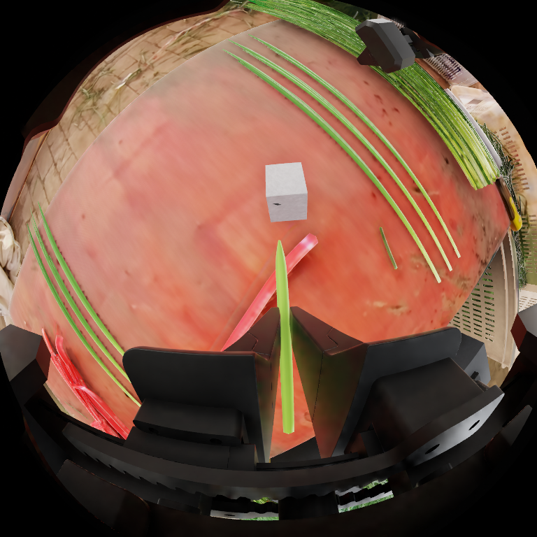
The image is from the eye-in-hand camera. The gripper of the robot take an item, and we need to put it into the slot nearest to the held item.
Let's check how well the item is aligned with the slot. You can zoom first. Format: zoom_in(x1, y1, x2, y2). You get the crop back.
zoom_in(220, 150, 350, 280)
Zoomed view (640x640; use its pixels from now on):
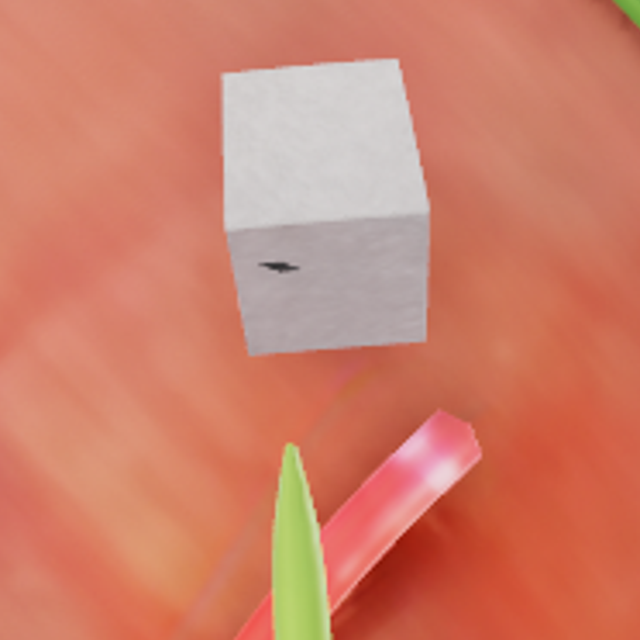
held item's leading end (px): (290, 443)
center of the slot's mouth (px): (281, 267)
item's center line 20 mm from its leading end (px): (299, 582)
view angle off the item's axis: 55.1°
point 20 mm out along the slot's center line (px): (287, 372)
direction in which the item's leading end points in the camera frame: [-0.03, -0.89, 0.46]
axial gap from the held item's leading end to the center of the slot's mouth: 33.3 mm
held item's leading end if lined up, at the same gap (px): (292, 452)
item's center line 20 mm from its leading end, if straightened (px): (298, 583)
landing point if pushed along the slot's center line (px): (279, 257)
